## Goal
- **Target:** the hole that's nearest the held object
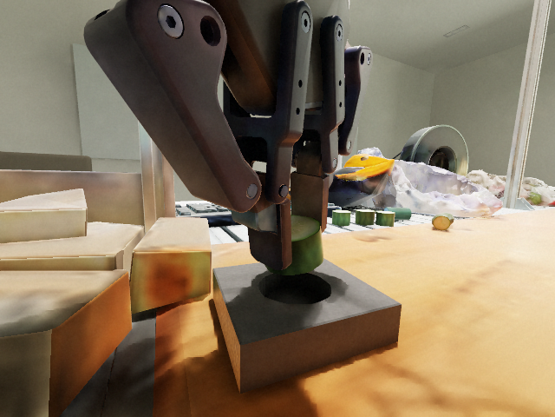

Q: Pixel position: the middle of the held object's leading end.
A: (293, 257)
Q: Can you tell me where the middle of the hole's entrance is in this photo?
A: (294, 285)
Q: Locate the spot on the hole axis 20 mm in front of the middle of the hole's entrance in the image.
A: (296, 250)
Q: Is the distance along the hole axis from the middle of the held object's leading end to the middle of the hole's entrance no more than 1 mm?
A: no
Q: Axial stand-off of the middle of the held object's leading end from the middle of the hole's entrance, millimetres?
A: 11.8 mm
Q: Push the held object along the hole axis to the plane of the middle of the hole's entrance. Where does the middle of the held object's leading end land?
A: (293, 275)
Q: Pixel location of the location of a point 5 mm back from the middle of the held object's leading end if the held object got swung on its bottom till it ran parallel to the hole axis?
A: (294, 249)
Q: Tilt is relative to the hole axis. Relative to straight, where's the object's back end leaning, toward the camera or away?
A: It's leaning toward the camera.
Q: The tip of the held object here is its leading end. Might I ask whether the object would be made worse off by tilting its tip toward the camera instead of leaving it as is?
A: No
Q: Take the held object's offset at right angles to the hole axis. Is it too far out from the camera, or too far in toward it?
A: Too far out from the camera, 12.5 mm.
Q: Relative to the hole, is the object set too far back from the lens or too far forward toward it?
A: Too far back from the lens, 12.5 mm.
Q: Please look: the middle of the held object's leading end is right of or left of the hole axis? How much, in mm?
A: left, 1.1 mm
